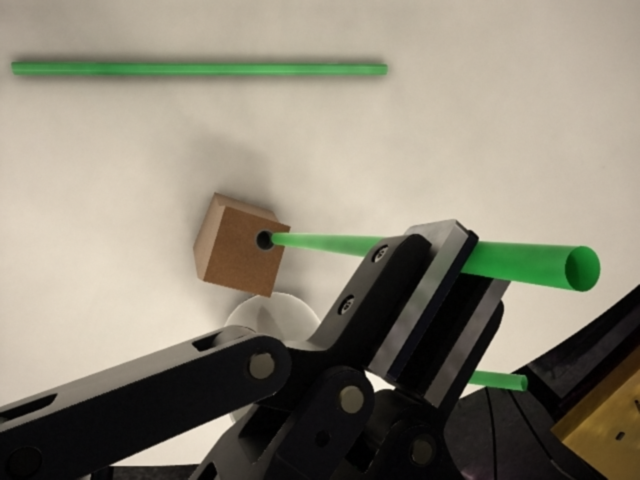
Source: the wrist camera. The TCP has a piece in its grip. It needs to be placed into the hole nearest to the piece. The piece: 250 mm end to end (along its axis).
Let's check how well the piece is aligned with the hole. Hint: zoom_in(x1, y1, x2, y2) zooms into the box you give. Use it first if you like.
zoom_in(220, 190, 320, 290)
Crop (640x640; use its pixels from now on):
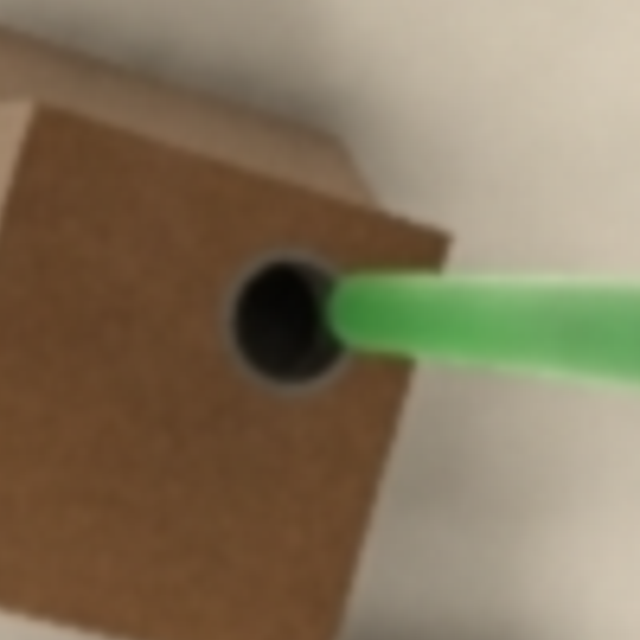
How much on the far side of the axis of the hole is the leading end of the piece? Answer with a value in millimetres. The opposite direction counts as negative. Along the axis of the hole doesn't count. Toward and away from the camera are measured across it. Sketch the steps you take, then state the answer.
Leading end at x=364, y=310, hole at x=292, y=322
Gap along the axis ≈ 22.4 mm
Pushed straight in, it lands at x=296, y=302
Its miss has a component of 1.8 px away from the camera
Scale that way ≈ 8.7 px/mm
Offset = 1.8 / 8.7 = 0.2 mm
So: +0.2
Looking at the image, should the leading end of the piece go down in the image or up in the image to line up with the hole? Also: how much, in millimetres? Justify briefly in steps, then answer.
Leading end at x=364, y=310, hole at x=292, y=322
Gap along the axis ≈ 22.4 mm
Pushed straight in, it lands at x=296, y=302
Its miss has a component of 20.5 px up in the image
Scale that way ≈ 9.11 px/mm
Offset = 20.5 / 9.11 = 2.3 mm
So: down, 2.3 mm
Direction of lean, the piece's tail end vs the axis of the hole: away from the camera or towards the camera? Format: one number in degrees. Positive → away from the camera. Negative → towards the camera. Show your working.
If it were straight, the piece would be seen about 20° from end-on
It's seen about 12° from end-on
Its tail end leans 20 - 12 = 8° towards the camera, so its leading end points away from the camera
So: -8
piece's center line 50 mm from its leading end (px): x=483, y=322
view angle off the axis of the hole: 18 deg
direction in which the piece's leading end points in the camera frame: [-0.29, -0.02, 0.96]
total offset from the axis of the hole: 2.3 mm
